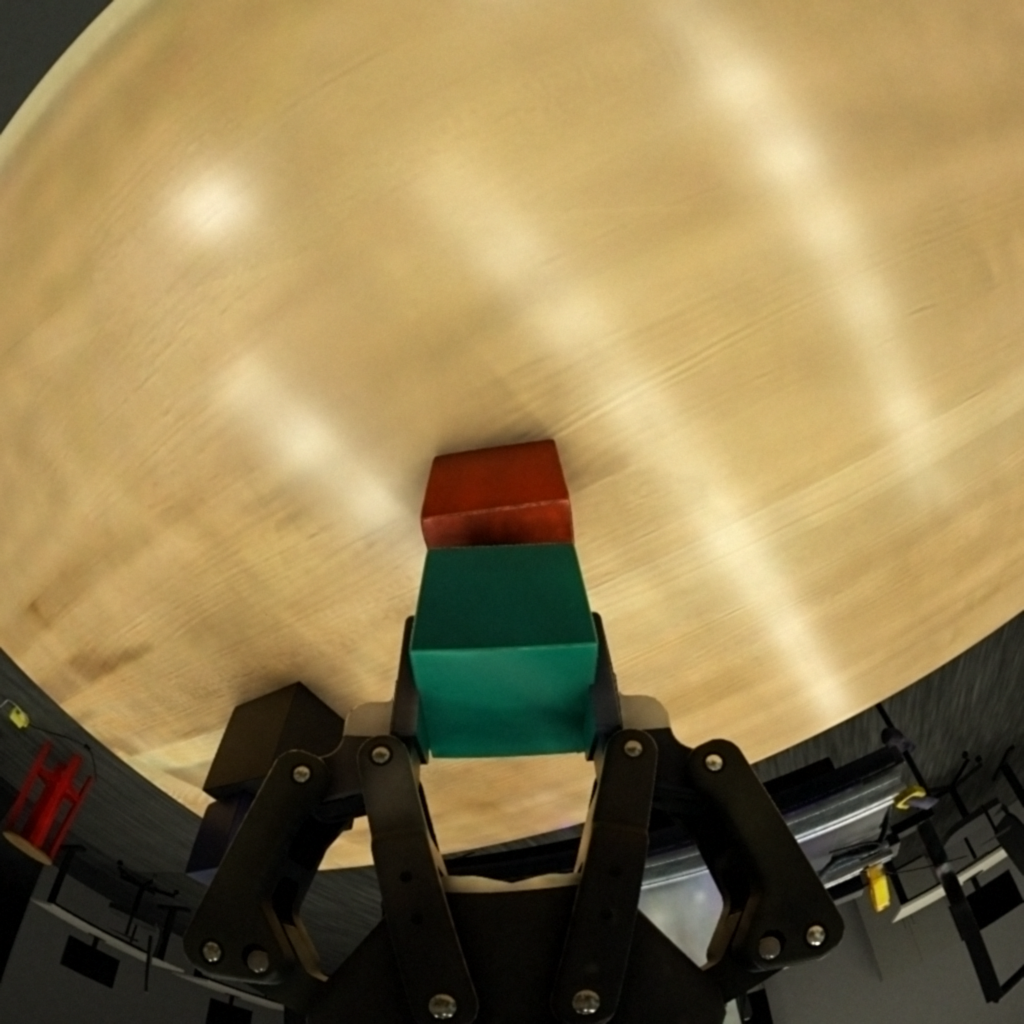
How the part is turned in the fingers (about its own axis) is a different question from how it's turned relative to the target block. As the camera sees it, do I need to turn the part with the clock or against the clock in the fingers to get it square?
with
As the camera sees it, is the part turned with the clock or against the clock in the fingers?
against
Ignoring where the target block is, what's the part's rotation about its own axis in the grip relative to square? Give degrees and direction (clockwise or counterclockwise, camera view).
2° counterclockwise
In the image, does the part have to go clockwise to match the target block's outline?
No.
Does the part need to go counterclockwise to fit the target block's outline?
Yes
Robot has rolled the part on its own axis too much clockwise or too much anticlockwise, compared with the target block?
clockwise
